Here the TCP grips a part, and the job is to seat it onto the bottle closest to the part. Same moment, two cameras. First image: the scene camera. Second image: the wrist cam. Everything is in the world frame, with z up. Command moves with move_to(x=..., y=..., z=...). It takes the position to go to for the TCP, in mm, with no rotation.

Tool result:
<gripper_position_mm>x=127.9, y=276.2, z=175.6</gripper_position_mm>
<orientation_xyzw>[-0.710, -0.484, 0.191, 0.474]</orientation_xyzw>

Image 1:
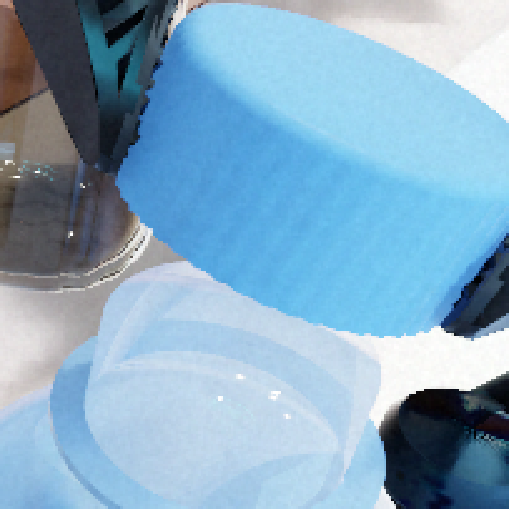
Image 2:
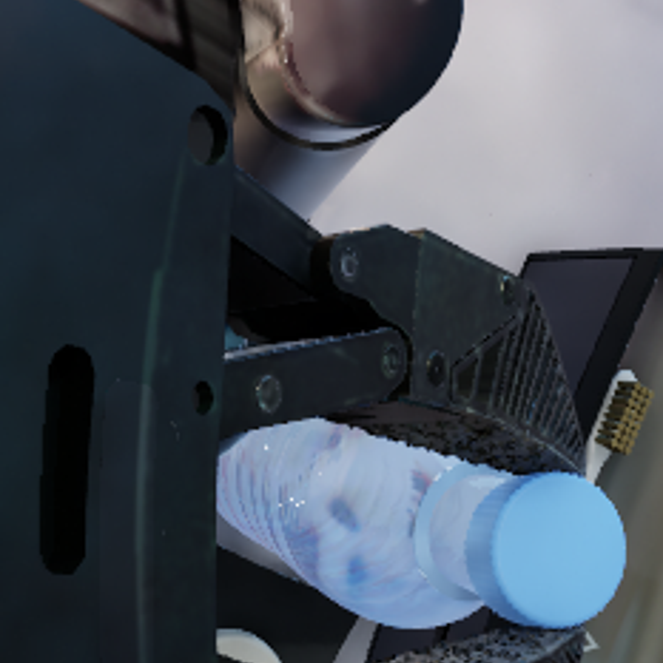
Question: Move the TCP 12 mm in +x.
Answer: move_to(x=139.9, y=276.2, z=175.6)

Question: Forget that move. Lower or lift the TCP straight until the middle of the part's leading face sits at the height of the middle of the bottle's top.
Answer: move_to(x=127.9, y=276.2, z=162.7)
